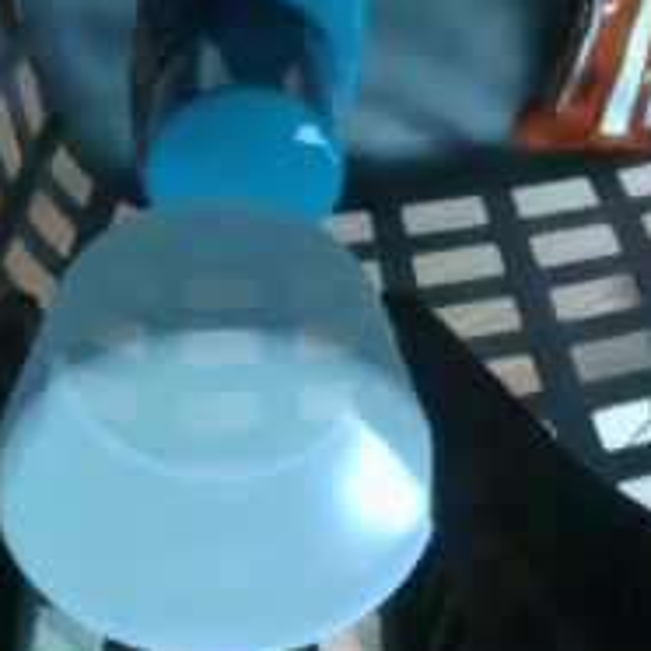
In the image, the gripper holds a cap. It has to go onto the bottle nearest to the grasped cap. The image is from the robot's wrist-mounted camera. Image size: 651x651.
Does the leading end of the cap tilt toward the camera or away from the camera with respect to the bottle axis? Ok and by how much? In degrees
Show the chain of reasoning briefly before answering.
Leading end at [217, 350]
20 mm back along its center line: [215, 466]
If it were straight, that would be at [210, 507]
The difference has a component of 35.7 px toward the camera
At about 7.78 px/mm, that's 35.7 / 7.78 = 4.6 mm
Its rear end leans asin(4.6 / 20) = 13° that way, so its leading end points away from the camera
Answer: Away, 13°
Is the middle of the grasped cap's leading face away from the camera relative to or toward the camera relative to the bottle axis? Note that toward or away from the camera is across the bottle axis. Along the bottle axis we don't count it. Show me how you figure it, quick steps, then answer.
Leading end at [217, 350], bottle at [244, 179]
Gap along the axis ≈ 35.4 mm
Pushed straight on, it lands at [225, 167]
Its miss has a component of 12.1 px toward the camera
Scale that way ≈ 6.64 px/mm
Offset = 12.1 / 6.64 = 1.8 mm
Answer: Toward
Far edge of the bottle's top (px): [241, 260]
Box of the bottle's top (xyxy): [144, 91, 343, 259]
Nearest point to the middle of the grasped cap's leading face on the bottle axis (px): [241, 365]
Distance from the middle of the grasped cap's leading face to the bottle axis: 3.0 mm
